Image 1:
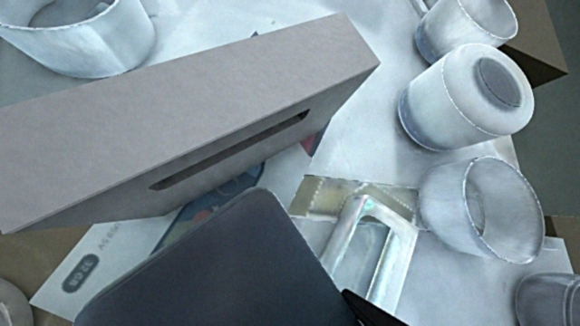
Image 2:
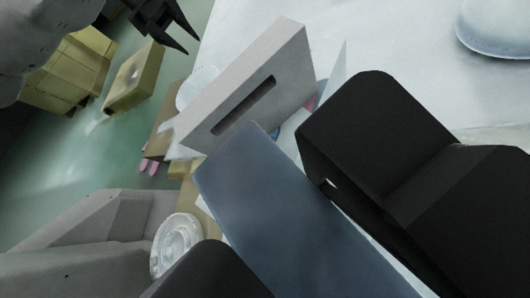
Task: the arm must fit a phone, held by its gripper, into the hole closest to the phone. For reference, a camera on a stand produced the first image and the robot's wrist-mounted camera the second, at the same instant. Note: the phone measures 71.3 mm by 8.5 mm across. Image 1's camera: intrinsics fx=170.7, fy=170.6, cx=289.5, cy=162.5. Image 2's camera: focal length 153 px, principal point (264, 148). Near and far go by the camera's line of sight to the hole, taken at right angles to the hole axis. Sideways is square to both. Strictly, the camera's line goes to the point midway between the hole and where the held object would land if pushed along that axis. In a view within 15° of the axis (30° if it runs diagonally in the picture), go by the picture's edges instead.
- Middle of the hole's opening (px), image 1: (242, 146)
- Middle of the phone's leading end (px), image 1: (182, 234)
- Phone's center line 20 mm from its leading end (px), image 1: (214, 276)
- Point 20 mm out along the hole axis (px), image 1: (265, 184)
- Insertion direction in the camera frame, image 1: [-0.53, -0.84, 0.09]
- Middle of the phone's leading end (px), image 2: (220, 146)
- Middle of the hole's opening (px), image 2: (243, 107)
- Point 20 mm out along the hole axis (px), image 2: (253, 120)
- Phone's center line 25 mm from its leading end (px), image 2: (237, 168)
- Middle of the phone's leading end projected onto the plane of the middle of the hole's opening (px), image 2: (213, 131)
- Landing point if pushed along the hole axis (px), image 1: (156, 186)
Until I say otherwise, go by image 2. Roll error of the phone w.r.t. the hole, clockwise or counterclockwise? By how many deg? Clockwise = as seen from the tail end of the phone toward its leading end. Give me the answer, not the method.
1.3° clockwise
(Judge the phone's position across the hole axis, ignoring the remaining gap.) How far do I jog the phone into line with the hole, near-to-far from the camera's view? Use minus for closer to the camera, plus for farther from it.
-6.9 mm
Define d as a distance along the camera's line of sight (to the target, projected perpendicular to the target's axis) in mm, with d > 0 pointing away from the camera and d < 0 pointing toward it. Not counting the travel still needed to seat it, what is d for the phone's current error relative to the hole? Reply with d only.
6.9
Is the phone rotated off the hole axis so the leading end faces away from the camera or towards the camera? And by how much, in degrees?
10.6° towards
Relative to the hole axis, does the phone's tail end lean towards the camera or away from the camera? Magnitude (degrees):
10.6° away
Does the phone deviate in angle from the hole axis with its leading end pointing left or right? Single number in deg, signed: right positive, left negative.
-7.4
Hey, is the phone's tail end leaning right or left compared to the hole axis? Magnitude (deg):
7.4° right
